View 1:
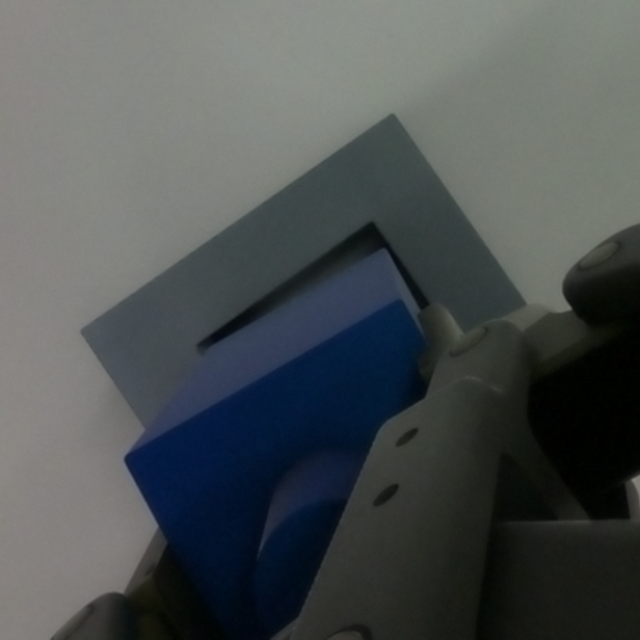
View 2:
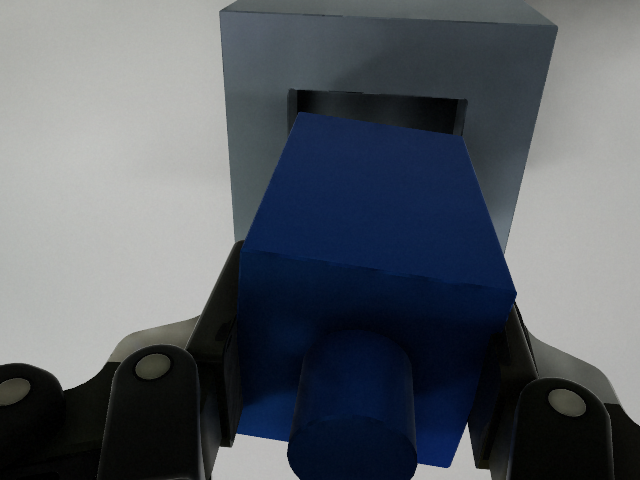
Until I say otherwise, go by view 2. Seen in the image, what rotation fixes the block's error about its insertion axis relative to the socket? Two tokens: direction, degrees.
anticlockwise 6
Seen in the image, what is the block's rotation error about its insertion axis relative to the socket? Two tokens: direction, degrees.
clockwise 6
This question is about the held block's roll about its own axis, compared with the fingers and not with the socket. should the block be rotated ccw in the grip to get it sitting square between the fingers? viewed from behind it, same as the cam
yes
